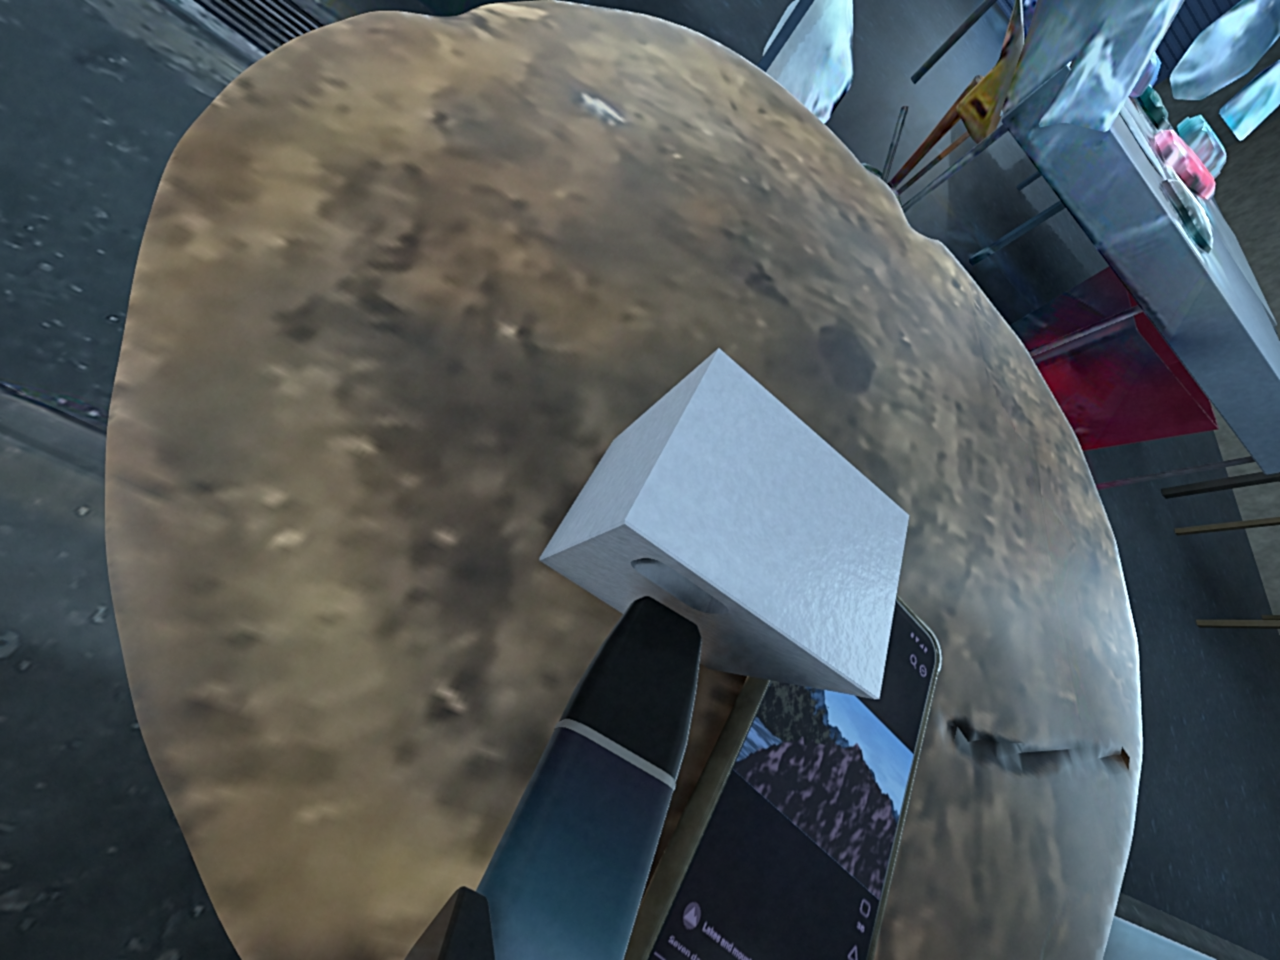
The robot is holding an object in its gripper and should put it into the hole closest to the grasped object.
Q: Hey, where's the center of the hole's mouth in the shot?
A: (678, 587)
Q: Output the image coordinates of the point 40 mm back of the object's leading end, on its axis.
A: (577, 847)
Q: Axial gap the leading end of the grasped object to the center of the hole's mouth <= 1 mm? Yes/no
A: No
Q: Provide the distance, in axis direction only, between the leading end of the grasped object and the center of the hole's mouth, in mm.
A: 5 mm
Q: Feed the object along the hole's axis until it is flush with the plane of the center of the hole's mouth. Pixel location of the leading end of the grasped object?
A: (678, 591)
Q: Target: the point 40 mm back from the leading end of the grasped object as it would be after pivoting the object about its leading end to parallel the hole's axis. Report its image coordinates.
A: (572, 837)
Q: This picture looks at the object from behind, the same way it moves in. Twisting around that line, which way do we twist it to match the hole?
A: Clockwise.
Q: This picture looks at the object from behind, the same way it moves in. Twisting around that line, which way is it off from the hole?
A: Counterclockwise.
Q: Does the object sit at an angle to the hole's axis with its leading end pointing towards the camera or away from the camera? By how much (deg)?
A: Away, 11.0 deg
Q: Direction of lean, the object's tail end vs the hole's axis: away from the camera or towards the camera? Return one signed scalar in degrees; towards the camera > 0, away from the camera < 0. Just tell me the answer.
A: 11.0
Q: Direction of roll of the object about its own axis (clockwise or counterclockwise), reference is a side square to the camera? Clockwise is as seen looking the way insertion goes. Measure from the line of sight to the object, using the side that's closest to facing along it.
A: Clockwise
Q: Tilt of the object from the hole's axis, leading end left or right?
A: Left
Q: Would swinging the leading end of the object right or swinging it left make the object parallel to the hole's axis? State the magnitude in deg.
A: Right, 1.8 deg
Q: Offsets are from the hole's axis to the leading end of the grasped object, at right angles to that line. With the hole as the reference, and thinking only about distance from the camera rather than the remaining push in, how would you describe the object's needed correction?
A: Closer to the camera
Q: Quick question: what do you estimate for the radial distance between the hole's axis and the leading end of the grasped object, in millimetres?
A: 2 mm
